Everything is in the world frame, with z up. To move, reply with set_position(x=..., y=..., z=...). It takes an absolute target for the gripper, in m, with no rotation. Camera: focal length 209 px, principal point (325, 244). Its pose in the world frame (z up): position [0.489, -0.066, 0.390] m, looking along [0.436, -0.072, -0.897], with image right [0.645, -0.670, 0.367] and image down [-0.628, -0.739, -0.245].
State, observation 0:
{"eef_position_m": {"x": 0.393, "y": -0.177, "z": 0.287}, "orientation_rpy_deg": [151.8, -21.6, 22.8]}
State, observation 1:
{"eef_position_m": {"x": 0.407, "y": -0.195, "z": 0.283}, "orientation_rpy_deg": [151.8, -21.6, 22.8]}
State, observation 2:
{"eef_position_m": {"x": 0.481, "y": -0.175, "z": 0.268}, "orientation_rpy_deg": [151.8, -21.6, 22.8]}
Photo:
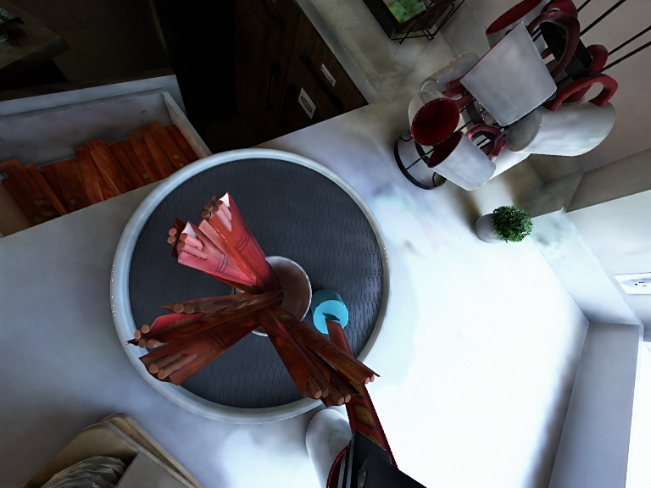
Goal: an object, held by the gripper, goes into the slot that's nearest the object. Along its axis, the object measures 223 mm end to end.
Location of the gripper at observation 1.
{"x": 0.407, "y": -0.195, "z": 0.283}
